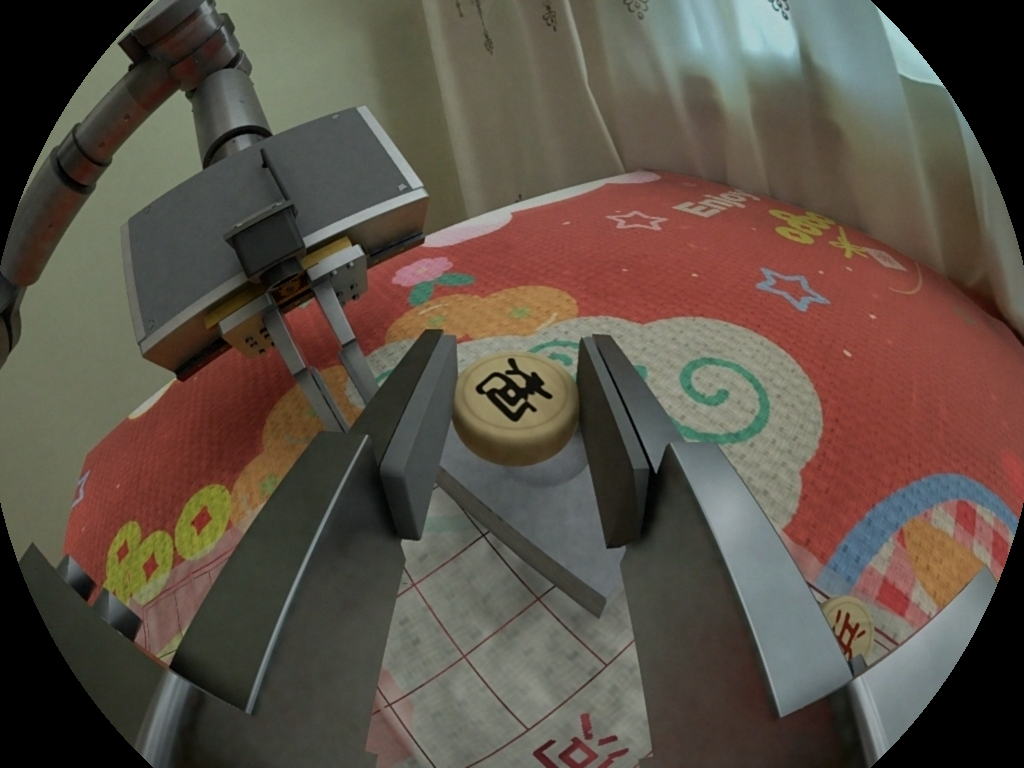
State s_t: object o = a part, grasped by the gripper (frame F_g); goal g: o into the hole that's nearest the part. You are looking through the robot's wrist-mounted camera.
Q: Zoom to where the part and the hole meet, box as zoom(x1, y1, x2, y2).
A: zoom(360, 300, 660, 600)
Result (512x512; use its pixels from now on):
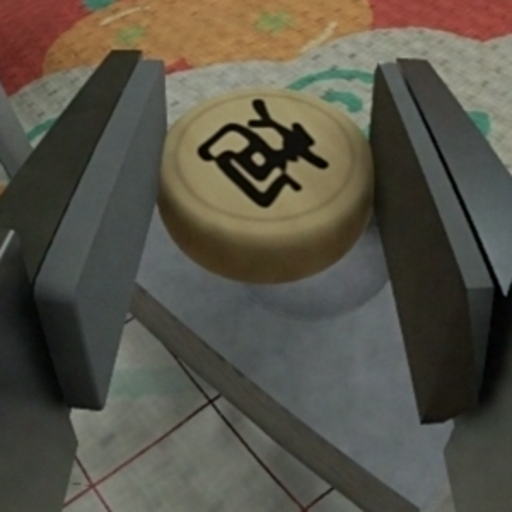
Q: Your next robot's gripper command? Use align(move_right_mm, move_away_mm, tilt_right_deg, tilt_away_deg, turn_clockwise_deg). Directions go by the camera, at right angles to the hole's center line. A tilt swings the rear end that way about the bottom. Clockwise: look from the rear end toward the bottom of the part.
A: align(6.8, 11.6, -8, 2, 0)
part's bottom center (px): (264, 208)
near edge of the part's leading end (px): (274, 291)
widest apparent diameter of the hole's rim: 165 px
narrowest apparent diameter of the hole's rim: 130 px
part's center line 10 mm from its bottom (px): (265, 156)
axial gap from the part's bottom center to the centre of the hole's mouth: 25.8 mm
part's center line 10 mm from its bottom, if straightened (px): (254, 155)
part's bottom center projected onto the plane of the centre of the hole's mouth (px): (285, 307)
